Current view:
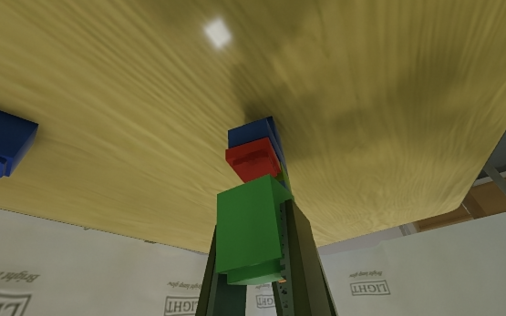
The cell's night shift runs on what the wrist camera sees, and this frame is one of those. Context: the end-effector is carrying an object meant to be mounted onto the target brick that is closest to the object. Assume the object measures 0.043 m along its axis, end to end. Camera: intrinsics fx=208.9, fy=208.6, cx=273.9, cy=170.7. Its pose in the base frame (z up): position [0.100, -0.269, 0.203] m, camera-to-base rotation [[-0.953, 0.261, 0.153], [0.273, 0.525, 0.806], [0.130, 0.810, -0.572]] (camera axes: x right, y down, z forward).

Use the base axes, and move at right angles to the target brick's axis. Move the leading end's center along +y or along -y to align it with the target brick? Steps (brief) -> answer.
Move right ≈ 0.1 mm, along [-0.96, 0.29, 0.00]
Move farther from the camera ≈ 18.6 mm, along [0.29, 0.96, 0.00]
y: 0.1 × 0.29 + 18.6 × 0.96 = 17.9 mm
=> +y

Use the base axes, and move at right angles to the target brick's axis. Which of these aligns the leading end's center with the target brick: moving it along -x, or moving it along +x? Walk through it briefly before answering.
Move right ≈ 0.1 mm, along [-0.96, 0.29, 0.00]
Move farther from the camera ≈ 18.6 mm, along [0.29, 0.96, 0.00]
x: 0.1 × -0.96 + 18.6 × 0.29 = 5.3 mm
=> +x

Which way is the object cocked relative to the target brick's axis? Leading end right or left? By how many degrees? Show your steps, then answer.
Leading end at (257, 195)
30 mm back along its center line: (263, 249)
If it were straight, that would be at (263, 249)
The difference has a component of 0.3 px right
At about 2.06 px/mm, that's 0.3 / 2.06 = 0.1 mm
Its tail end leans asin(0.1 / 30) = 0° that way
=> 0°

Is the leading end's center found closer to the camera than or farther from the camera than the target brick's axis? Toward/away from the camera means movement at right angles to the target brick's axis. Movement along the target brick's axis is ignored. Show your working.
Leading end at (257, 195), target brick at (255, 171)
Gap along the axis ≈ 29.5 mm
Pushed straight on, it lands at (254, 155)
Its miss has a component of 16.6 px closer to the camera
Scale that way ≈ 0.89 px/mm
Offset = 16.6 / 0.89 = 18.7 mm
=> closer

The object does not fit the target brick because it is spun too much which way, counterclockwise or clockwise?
counterclockwise

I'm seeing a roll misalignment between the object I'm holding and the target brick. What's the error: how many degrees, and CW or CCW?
11° CCW

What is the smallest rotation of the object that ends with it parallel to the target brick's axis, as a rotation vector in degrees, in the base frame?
[2, 0, 0]

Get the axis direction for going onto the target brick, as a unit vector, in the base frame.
[0.00, 0.00, -1.00]
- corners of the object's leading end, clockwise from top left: (216, 193), (269, 173), (294, 196), (249, 211)
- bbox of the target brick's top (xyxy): [230, 155, 278, 185]
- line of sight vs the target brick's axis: 55°
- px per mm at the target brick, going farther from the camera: 0.8
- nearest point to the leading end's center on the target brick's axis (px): (259, 209)
